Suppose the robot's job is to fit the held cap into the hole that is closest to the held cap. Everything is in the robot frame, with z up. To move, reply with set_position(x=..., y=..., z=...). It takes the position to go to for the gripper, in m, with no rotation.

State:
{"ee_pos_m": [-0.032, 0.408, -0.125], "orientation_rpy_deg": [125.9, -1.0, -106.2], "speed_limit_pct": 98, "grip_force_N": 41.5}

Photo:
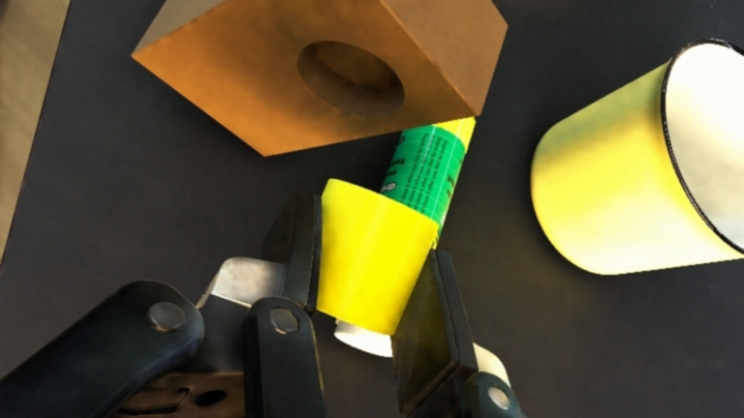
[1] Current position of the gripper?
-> [-0.032, 0.408, -0.125]
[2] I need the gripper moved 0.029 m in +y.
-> set_position(x=-0.032, y=0.437, z=-0.125)
